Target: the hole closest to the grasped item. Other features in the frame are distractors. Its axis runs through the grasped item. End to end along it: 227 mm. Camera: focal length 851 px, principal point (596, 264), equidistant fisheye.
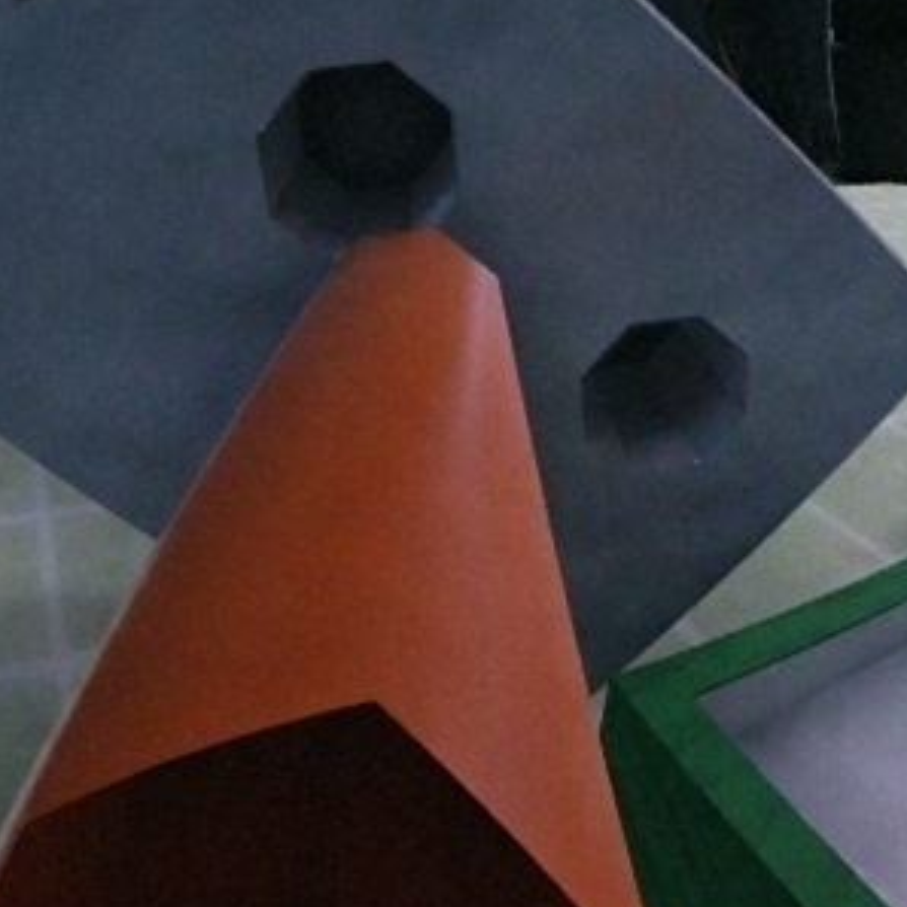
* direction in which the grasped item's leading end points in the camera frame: [-0.16, -0.21, 0.97]
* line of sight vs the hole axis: 14.0°

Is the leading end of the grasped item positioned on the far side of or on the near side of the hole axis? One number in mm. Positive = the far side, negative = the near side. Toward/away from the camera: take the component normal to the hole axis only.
+10.9
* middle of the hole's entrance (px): (358, 164)

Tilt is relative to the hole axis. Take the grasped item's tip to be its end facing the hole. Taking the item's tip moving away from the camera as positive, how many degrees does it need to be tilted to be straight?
-7.7°

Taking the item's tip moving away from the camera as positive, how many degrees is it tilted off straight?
7.7°
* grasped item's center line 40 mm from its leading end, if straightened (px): (415, 678)

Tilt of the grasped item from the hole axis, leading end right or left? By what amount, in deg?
right, 3.8°

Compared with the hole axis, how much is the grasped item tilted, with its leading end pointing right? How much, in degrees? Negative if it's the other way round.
+3.8
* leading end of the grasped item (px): (408, 323)
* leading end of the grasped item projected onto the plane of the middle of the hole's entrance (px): (409, 283)
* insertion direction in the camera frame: [-0.20, -0.34, 0.92]
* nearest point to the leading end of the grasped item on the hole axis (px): (350, 191)
